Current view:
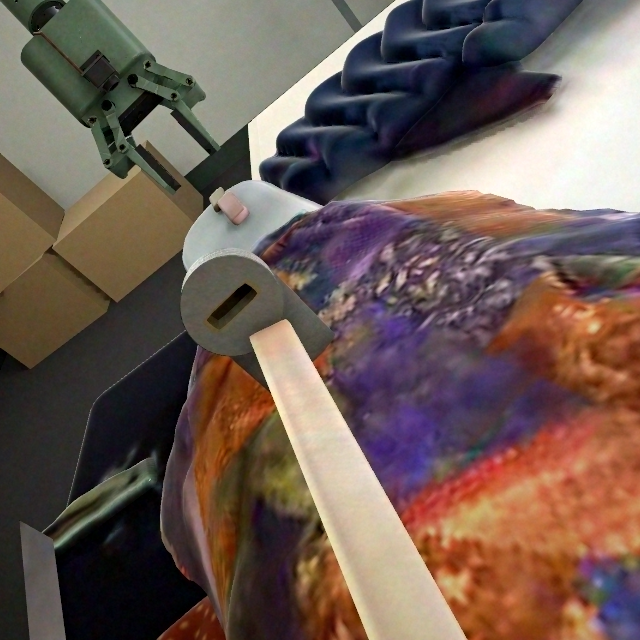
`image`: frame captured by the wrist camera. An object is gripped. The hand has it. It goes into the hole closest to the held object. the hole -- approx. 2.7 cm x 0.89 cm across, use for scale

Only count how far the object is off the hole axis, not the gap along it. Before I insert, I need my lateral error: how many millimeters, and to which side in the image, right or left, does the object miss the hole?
18 mm, right

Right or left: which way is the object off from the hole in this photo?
It's off to the right.

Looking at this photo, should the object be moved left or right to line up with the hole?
It should be moved left.

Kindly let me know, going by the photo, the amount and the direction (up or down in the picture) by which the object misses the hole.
Down, 11 mm

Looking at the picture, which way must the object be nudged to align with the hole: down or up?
Up

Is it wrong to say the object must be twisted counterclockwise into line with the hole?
No

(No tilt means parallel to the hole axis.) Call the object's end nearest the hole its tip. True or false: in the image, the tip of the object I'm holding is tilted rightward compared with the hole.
False

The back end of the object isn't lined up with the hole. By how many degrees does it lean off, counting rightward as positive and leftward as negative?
+5.0°

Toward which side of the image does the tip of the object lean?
Left

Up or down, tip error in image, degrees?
Up 9.2°
